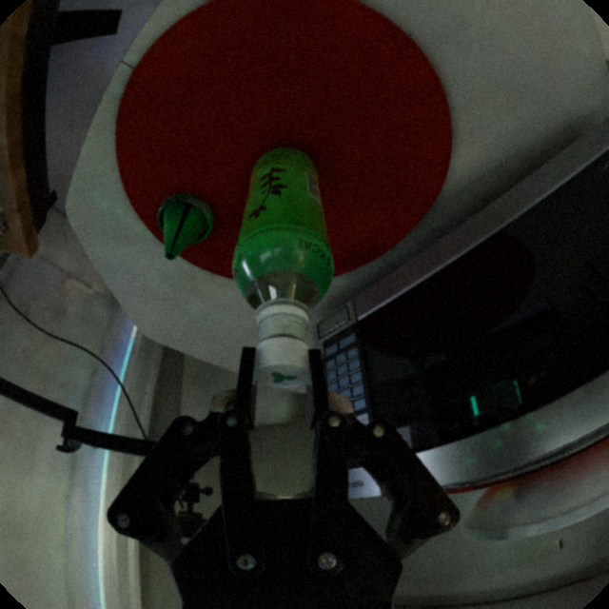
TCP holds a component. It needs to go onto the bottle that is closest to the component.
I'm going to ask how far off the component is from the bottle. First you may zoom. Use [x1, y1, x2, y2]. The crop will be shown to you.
[230, 300, 330, 400]
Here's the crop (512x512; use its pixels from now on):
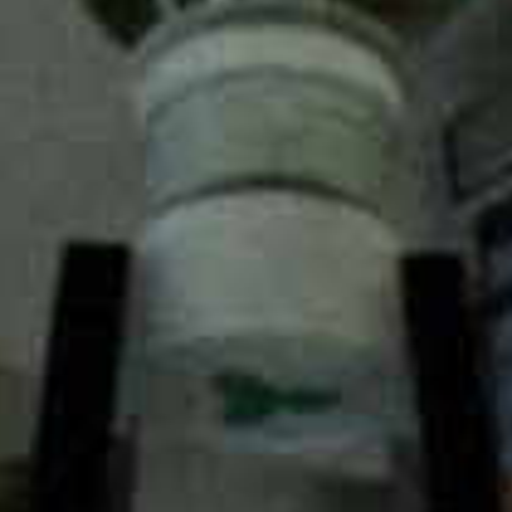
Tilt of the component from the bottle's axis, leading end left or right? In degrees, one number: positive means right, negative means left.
0.7
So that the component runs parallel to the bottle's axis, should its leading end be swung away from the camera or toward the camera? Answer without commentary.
Toward
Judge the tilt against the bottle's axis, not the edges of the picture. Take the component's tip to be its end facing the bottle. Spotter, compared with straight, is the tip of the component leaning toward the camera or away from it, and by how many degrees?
Away from the camera, 2.1°
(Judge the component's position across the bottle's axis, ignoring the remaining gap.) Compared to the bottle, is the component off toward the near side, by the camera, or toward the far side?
Toward the far side, 3.2 mm.
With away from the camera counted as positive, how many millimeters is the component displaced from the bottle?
3.2 mm
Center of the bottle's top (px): [270, 233]
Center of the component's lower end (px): [268, 263]
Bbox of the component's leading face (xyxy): [128, 185, 410, 329]
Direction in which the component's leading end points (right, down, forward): [-0.04, -0.77, 0.64]
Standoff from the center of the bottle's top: 2.0 mm
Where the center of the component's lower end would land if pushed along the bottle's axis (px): [268, 247]
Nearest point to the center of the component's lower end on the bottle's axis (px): [270, 249]
